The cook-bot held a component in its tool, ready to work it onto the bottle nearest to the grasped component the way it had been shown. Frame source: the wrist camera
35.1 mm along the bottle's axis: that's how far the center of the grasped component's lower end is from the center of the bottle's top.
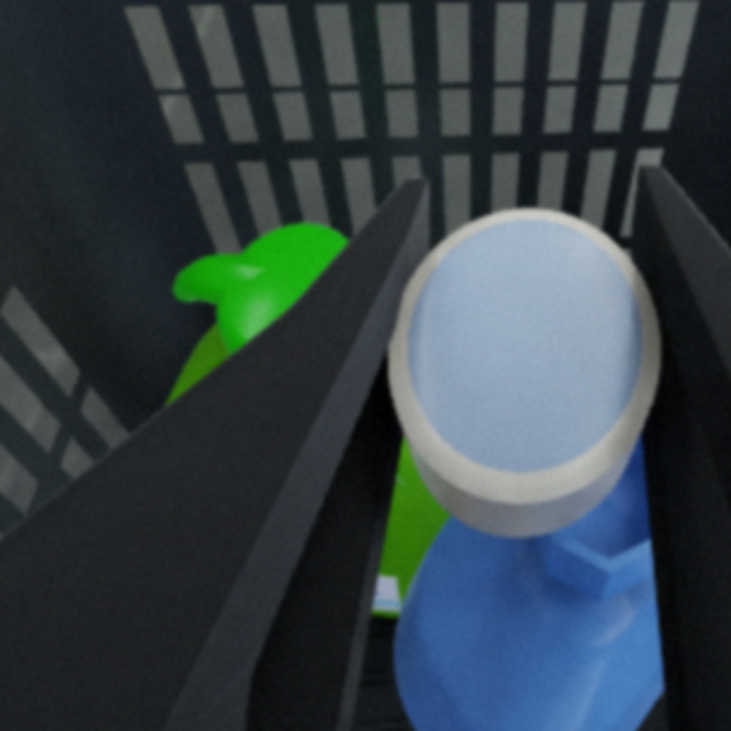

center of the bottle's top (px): [608, 473]
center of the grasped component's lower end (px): [524, 393]
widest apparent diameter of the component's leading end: 267 px
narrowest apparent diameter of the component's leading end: 233 px
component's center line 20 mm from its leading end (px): [526, 338]
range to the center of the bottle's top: 15.5 cm
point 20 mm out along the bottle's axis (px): [620, 424]
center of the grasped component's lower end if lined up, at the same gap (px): [632, 380]
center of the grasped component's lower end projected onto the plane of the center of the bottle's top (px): [519, 486]
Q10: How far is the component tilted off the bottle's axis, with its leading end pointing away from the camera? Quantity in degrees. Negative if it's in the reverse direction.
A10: 5
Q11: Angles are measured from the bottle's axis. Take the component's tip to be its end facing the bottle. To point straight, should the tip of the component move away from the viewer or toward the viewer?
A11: toward
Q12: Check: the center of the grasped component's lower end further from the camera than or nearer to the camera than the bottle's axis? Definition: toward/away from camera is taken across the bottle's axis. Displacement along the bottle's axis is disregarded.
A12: nearer
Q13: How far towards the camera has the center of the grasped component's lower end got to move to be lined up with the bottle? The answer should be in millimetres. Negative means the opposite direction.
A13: -4
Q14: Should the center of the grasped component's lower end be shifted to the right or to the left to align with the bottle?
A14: right
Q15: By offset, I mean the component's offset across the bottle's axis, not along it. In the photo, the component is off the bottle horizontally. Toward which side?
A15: The left side
